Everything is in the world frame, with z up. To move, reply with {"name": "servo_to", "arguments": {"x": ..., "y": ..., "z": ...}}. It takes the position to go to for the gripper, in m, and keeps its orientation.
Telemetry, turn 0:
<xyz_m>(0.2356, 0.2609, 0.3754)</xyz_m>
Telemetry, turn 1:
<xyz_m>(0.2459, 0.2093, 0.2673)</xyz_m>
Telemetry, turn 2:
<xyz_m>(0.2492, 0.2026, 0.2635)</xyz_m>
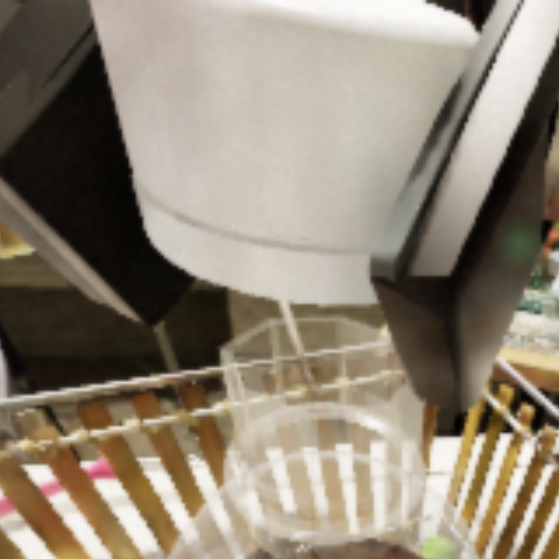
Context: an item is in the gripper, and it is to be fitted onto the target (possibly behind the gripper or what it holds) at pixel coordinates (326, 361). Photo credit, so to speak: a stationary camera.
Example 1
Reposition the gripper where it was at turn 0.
{"name": "servo_to", "arguments": {"x": 0.2356, "y": 0.2609, "z": 0.3754}}
